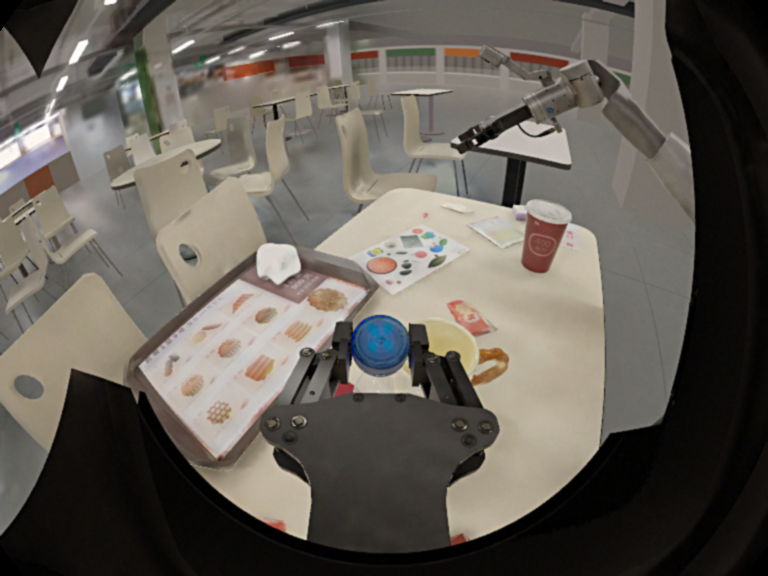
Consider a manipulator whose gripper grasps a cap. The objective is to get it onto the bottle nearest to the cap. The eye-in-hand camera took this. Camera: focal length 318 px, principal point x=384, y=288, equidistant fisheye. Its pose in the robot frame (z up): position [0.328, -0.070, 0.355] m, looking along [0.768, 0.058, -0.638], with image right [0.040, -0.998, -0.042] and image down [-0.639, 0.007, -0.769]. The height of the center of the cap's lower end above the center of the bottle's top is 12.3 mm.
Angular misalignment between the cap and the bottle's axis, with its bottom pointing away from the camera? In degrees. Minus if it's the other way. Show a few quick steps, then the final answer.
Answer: If it were straight, the cap would be seen about 39° from end-on
It's seen about 19° from end-on
Its top leans 39 - 19 = 20° toward the camera, so its bottom points away from the camera
So: 20
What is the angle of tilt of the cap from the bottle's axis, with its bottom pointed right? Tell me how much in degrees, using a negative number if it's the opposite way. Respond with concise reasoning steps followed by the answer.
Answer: Bottom at x=379, y=350
10 mm back along its center line: x=380, y=344
If it were straight, that would be at x=379, y=339
The difference has a component of 1.2 px right
At about 1.85 px/mm, that's 1.2 / 1.85 = 0.6 mm
Its top leans asin(0.6 / 10) = 3° that way, so its bottom points left
So: -3
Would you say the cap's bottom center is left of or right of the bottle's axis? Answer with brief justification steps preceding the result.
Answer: Bottom at x=379, y=350, bottle at x=397, y=361
Gap along the axis ≈ 12.3 mm
Pushed straight on, it lands at x=381, y=363
Its miss has a component of 16.5 px left
Scale that way ≈ 1.68 px/mm
Offset = 16.5 / 1.68 = 9.8 mm
So: Left
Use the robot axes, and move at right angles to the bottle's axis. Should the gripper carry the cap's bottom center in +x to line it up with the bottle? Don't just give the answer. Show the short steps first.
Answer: Move right ≈ 9.8 mm, along [0.07, -1.00, 0.00]
Move away from the camera ≈ 0.9 mm, along [1.00, 0.07, 0.00]
x: 9.8 × 0.07 + 0.9 × 1.0 = 1.6 mm
So: Yes
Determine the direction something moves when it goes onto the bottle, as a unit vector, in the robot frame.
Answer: [0.00, 0.00, -1.00]
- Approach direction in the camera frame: [0.04, 0.77, 0.64]
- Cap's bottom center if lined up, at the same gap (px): x=397, y=348
